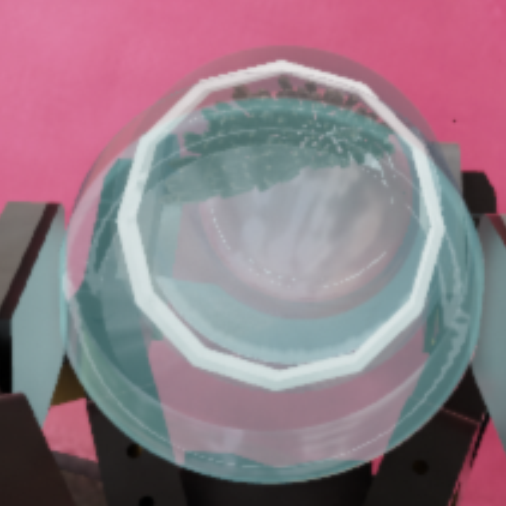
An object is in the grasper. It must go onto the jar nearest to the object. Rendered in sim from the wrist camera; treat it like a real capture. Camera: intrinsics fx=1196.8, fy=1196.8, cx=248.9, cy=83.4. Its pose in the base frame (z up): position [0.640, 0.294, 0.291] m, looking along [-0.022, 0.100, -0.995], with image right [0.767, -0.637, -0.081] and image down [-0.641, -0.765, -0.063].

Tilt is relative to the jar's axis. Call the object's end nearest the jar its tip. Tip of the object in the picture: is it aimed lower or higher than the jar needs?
higher

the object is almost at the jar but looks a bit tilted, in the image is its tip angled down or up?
its tip is angled up.

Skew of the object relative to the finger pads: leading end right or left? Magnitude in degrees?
0°

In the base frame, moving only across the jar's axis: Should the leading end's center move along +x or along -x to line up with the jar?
+x

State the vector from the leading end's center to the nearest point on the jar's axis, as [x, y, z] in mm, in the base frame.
[3.0, 2.9, 0.0]

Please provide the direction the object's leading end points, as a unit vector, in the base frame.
[0.18, 0.34, -0.92]

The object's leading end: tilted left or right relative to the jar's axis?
left

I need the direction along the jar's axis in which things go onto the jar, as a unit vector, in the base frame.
[0.00, 0.00, -1.00]

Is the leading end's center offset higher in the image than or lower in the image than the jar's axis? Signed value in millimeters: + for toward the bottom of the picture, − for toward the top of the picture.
4.2

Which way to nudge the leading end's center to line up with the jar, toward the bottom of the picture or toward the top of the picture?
up
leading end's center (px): [269, 261]
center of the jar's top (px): [278, 224]
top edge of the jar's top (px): [278, 62]
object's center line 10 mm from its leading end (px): [270, 297]
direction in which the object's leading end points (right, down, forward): [-0.01, -0.32, 0.95]
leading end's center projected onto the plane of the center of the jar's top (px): [275, 252]
